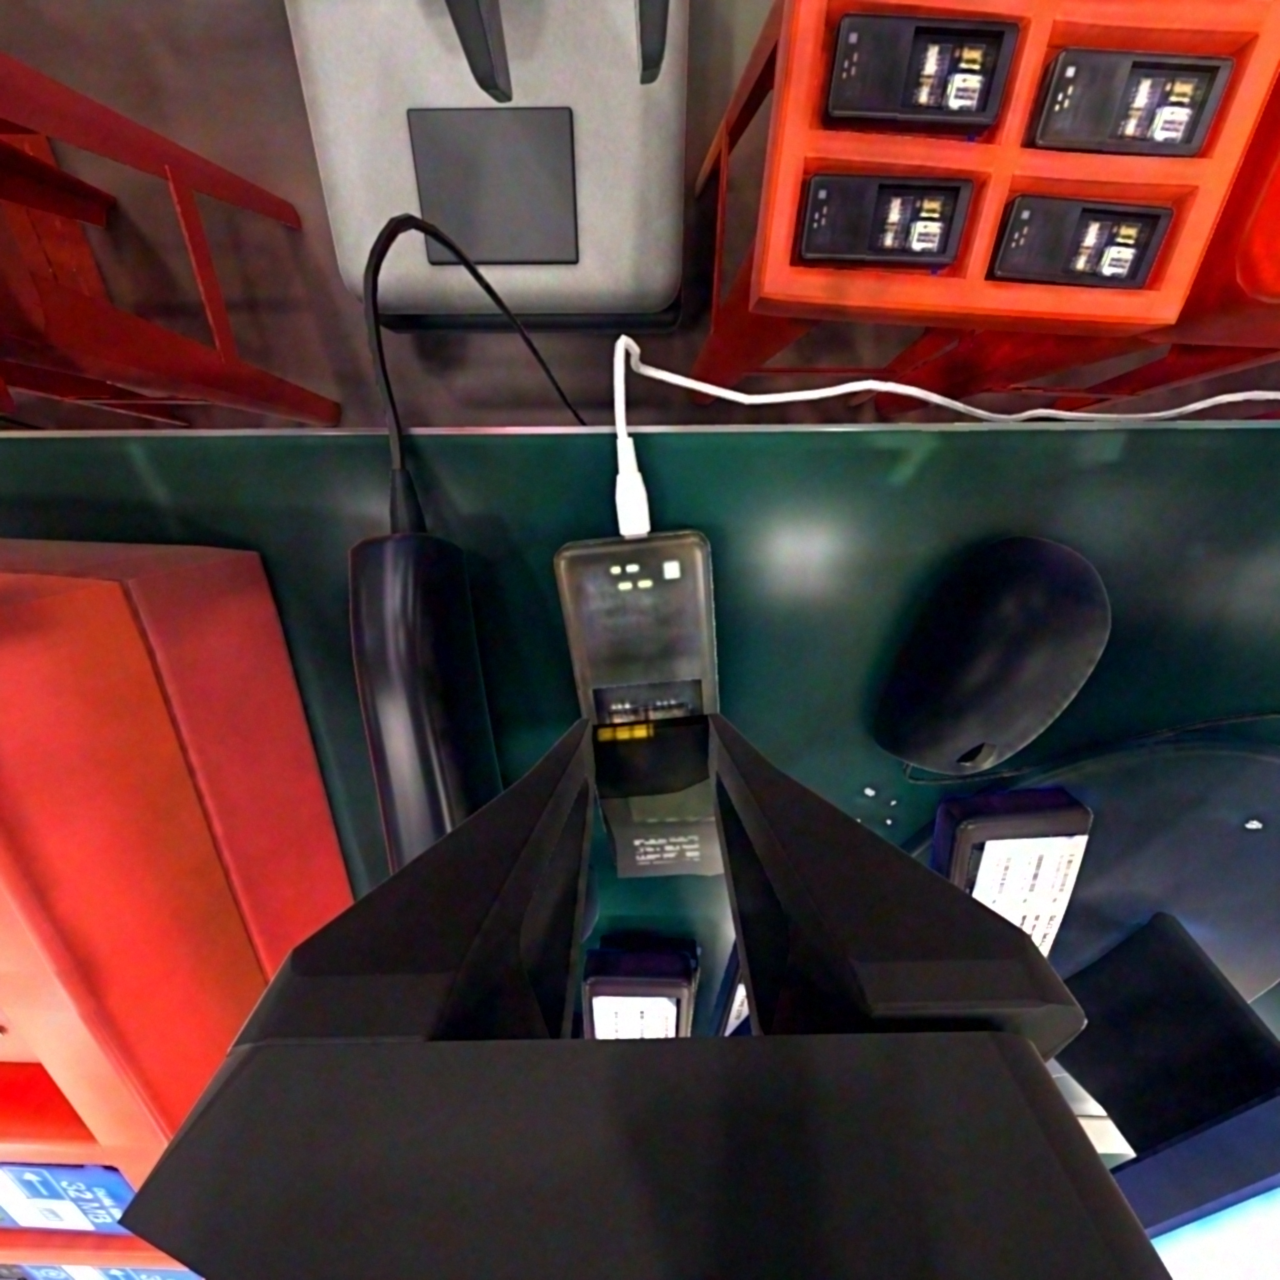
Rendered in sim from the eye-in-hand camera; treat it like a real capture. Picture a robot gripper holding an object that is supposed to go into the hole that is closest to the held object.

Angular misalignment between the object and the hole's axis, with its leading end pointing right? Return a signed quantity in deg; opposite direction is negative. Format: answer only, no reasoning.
0
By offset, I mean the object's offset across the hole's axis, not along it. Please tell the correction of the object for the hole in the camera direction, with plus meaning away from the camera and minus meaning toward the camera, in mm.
+4.9 mm
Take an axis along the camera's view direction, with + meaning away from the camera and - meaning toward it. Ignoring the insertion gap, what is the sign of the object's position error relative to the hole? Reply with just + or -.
-
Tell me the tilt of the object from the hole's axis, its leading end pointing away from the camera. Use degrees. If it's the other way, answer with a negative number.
-6
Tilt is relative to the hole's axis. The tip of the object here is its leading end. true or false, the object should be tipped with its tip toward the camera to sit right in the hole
false
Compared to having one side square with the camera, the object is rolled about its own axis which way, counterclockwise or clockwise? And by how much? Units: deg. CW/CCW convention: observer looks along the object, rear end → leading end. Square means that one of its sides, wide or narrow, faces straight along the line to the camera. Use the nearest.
5° counterclockwise
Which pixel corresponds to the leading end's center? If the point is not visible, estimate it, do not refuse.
(658,789)
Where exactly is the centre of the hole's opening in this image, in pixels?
(654,753)
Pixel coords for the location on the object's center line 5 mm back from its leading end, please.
(658,802)
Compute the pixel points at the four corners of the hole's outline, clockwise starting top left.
(590,688), (702,677), (711,811), (613,819)
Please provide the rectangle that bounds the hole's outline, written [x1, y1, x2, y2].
[590, 677, 711, 819]
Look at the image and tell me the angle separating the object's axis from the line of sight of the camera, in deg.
47
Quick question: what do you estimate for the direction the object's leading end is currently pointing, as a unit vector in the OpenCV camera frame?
[0.01, -0.46, 0.89]
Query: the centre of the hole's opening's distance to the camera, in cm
15.9 cm
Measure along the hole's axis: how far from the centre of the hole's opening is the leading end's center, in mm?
23.9 mm
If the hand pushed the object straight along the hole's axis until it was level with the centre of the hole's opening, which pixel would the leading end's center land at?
(656,742)
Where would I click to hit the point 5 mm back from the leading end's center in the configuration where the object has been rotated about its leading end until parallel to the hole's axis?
(658,801)
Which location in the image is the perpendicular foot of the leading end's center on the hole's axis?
(656,802)
